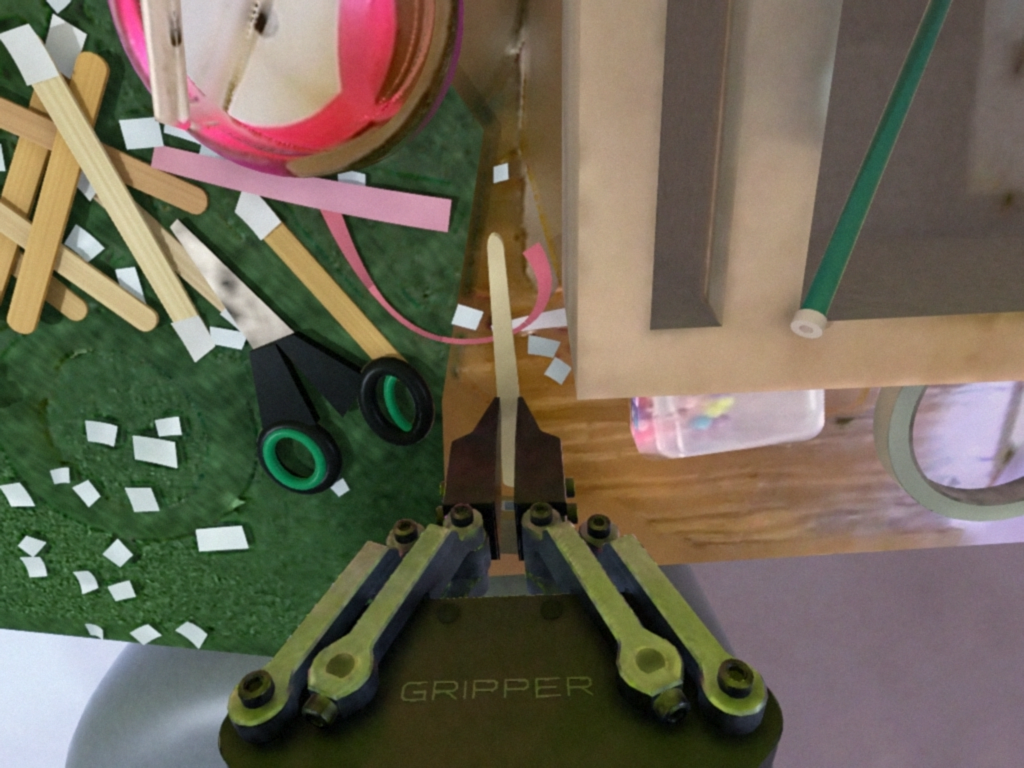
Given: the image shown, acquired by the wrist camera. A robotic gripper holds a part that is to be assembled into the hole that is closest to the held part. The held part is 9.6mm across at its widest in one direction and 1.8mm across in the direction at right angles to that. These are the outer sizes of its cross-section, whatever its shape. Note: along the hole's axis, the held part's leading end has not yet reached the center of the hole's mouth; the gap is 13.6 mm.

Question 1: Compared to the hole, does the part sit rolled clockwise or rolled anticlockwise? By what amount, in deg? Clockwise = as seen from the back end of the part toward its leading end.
6° anticlockwise

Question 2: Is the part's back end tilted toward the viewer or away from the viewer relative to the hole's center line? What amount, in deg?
6° away

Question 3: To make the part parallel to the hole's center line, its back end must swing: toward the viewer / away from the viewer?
toward

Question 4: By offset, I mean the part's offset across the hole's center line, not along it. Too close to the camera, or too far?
Too far.

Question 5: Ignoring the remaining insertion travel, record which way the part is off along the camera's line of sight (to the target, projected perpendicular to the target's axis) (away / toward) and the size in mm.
Away, 1.9 mm

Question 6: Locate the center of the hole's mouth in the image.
[518, 506]

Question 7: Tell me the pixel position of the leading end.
[516, 485]

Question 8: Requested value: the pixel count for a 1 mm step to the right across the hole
2.5

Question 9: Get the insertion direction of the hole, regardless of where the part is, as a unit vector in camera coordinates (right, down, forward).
[0.05, 0.62, 0.78]

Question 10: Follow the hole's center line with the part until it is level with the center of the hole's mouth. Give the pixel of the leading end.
[517, 502]
